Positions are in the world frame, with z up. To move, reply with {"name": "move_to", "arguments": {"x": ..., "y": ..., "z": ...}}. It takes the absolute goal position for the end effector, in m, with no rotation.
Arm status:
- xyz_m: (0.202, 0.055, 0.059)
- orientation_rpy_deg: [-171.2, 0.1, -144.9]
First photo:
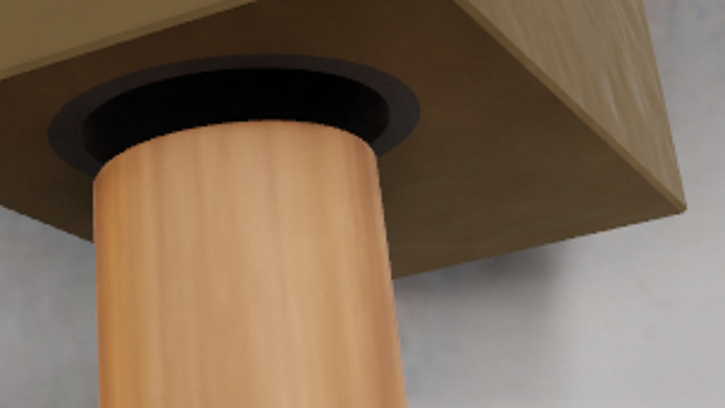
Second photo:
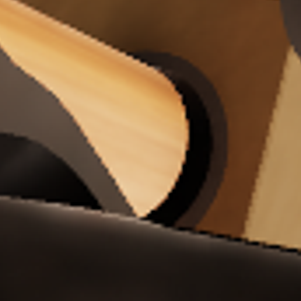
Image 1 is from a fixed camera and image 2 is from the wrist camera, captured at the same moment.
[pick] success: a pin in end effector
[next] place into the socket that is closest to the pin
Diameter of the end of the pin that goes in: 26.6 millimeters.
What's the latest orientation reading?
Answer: [-171.2, 0.1, -144.9]
